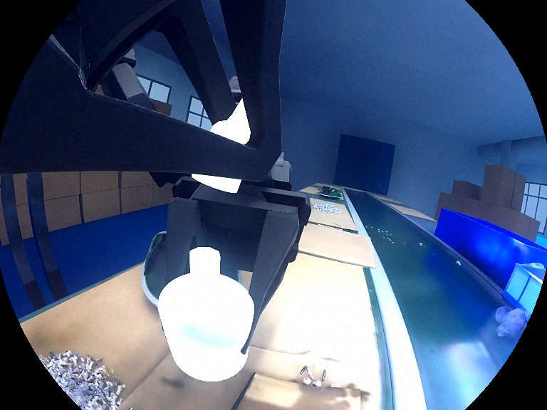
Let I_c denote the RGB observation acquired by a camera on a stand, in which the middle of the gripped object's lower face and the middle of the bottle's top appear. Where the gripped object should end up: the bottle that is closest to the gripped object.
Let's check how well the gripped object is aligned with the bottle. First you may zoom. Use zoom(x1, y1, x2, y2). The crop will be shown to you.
zoom(100, 70, 370, 340)
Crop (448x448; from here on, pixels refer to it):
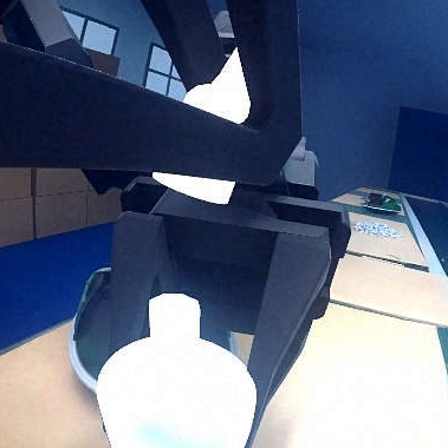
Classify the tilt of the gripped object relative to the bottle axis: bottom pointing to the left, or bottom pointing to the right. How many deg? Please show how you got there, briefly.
Bottom at (190, 188)
20 mm back along its center line: (226, 99)
If it were straight, that would be at (202, 93)
The difference has a component of 24.0 px to the right
At about 4.79 px/mm, that's 24.0 / 4.79 = 5.0 mm
Its rear end leans asin(5.0 / 20) = 14° that way, so its bottom points to the left
=> left, 14°
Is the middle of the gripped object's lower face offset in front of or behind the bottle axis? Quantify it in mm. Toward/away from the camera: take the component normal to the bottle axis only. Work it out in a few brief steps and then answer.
Bottom at (190, 188), bottle at (174, 305)
Gap along the axis ≈ 28.7 mm
Pushed straight on, it lands at (182, 310)
Its miss has a component of 5.1 px toward the viewer
Scale that way ≈ 2.0 px/mm
Offset = 5.1 / 2.0 = 2.6 mm
=> in front, 2.6 mm
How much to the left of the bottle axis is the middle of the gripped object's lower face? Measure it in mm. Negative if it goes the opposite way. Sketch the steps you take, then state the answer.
Bottom at (190, 188), bottle at (174, 305)
Gap along the axis ≈ 28.7 mm
Pushed straight on, it lands at (182, 310)
Its miss has a component of 8.7 px to the right
Scale that way ≈ 4.12 px/mm
Offset = 8.7 / 4.12 = 2.1 mm
=> -2.1
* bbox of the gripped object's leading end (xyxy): [152, 174, 227, 204]
